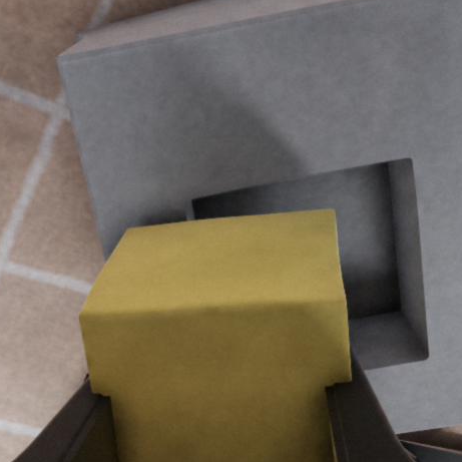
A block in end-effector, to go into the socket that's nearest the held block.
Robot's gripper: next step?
Tilt the block's rear end 5° right, pivoting on its leading end. Roll it 4° counterclockwise, as seen from its rear end. Shift the block 14 mm right. Then push it straight in.

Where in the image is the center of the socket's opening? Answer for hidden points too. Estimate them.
(312, 282)

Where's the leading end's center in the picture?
(237, 313)

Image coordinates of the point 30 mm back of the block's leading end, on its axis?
(228, 408)

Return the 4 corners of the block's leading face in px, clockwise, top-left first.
(124, 223), (334, 206), (347, 399), (152, 407)

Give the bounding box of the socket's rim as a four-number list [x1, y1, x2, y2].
[182, 156, 433, 393]

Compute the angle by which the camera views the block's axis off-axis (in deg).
25°

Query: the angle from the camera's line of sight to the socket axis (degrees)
25°

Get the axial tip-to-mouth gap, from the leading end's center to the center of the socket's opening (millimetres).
6 mm

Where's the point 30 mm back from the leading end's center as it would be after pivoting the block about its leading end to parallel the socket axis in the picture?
(248, 412)

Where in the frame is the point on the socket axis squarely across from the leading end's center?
(317, 297)

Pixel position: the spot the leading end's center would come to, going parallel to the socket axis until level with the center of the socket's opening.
(236, 297)
